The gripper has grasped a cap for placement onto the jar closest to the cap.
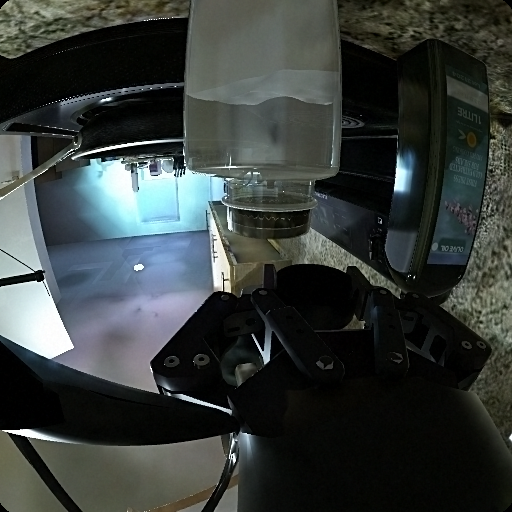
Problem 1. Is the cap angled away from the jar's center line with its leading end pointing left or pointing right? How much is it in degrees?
0.5 degrees right
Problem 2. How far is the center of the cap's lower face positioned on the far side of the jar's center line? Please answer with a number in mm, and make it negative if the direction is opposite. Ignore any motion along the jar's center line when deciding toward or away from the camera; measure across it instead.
-7.1
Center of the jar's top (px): (268, 226)
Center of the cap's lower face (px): (316, 281)
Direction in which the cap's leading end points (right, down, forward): [0.02, -0.92, -0.38]
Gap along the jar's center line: 30.8 mm
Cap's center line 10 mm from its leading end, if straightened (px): (314, 295)
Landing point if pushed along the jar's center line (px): (322, 233)
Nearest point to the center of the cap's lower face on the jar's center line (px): (267, 272)
